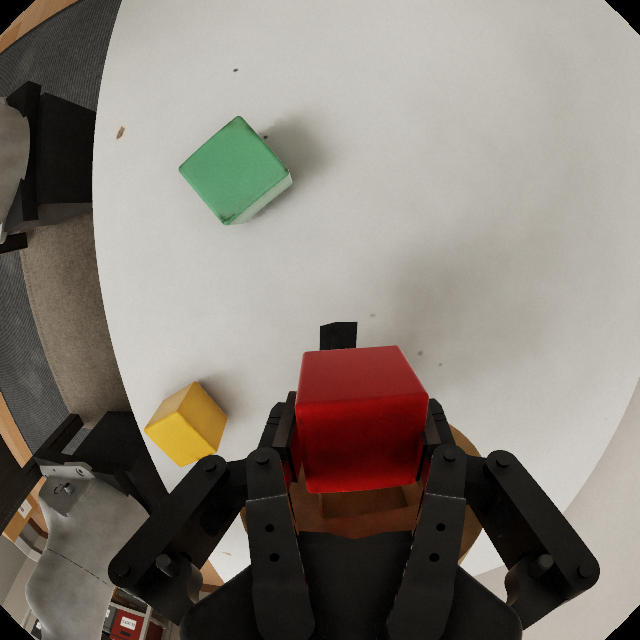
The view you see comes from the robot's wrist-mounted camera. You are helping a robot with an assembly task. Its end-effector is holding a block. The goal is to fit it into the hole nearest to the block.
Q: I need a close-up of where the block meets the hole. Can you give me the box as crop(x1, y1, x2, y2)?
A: crop(220, 300, 480, 560)
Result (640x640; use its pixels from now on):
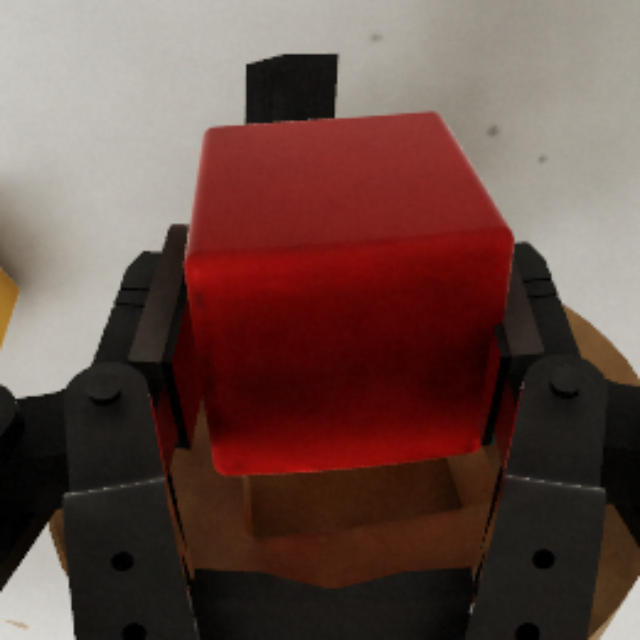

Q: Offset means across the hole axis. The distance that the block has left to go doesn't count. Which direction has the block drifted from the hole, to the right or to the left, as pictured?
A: It has drifted to the left.

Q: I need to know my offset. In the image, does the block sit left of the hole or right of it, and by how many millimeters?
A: Left of it, 3.6 mm

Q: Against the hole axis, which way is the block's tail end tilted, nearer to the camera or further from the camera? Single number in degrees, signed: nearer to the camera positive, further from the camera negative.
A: -2

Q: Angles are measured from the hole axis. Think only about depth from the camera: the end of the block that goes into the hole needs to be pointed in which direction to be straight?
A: Away from the camera

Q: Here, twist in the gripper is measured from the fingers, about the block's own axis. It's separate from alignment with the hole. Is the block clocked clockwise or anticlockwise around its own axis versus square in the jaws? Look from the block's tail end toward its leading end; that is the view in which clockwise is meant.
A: anticlockwise

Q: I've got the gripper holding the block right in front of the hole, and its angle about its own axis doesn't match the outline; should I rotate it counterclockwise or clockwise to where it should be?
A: Rotate it 3° counterclockwise.

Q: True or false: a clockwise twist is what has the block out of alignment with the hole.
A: True

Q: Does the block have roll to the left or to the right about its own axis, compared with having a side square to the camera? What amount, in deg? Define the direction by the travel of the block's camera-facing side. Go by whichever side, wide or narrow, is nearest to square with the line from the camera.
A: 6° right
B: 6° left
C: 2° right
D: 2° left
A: A

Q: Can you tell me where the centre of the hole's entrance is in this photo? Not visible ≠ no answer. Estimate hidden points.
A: [356, 430]

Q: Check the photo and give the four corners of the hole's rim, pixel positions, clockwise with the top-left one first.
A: [235, 365], [439, 338], [503, 499], [246, 539]

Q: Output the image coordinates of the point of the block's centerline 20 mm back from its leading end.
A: [338, 305]

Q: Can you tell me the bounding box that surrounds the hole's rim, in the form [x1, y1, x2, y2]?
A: [235, 338, 503, 539]

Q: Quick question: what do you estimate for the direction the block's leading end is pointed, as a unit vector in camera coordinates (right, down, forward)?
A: [0.07, 0.95, 0.30]

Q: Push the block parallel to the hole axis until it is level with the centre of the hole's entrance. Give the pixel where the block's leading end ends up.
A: [339, 431]

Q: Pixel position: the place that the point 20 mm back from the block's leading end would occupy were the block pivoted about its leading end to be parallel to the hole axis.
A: [337, 307]

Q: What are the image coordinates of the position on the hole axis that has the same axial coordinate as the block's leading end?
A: [357, 381]
